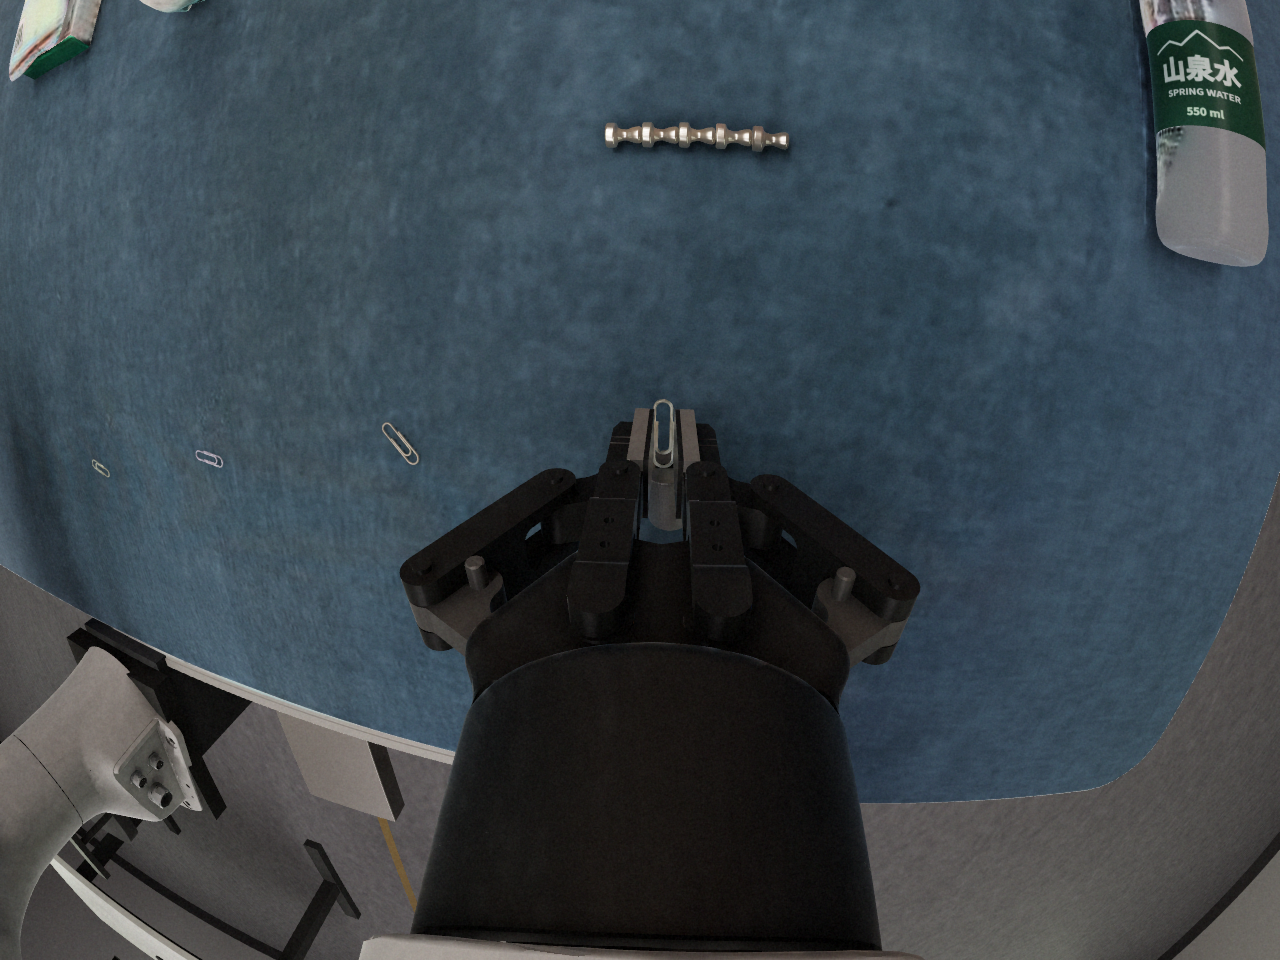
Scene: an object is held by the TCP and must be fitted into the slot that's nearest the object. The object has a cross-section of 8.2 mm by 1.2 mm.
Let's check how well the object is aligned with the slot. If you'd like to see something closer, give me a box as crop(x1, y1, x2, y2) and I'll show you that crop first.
crop(610, 370, 720, 480)
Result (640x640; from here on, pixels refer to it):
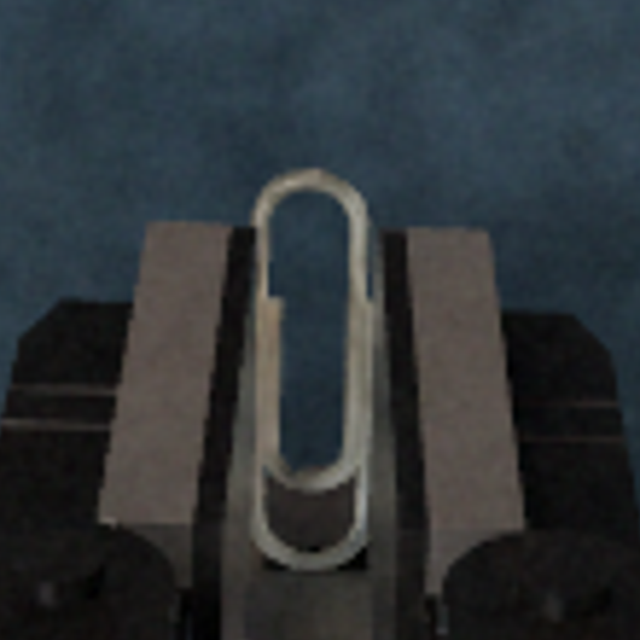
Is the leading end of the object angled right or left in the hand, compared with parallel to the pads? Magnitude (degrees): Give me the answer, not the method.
0°
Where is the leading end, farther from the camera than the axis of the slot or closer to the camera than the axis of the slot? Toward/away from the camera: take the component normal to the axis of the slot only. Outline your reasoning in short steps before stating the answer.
Leading end at (308, 568), slot at (333, 559)
Gap along the axis ≈ 0.8 mm
Pushed straight in, it lands at (309, 576)
Its miss has a component of 15.5 px closer to the camera
Scale that way ≈ 10.76 px/mm
Offset = 15.5 / 10.76 = 1.4 mm
Answer: Closer
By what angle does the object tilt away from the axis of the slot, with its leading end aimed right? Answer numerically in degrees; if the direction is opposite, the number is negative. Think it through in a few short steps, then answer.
Leading end at (308, 568)
20 mm back along its center line: (316, 295)
If it were straight, that would be at (290, 333)
The difference has a component of 28.9 px right
At about 16.34 px/mm, that's 28.9 / 16.34 = 1.8 mm
Its tail end leans asin(1.8 / 20) = 5° that way, so its leading end points left
Answer: -5
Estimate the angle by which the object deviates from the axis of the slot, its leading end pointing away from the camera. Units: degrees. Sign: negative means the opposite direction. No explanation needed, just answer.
-11
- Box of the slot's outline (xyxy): [259, 545, 407, 572]
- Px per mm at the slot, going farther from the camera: 10.7
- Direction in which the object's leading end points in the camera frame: [0.00, 0.83, 0.56]
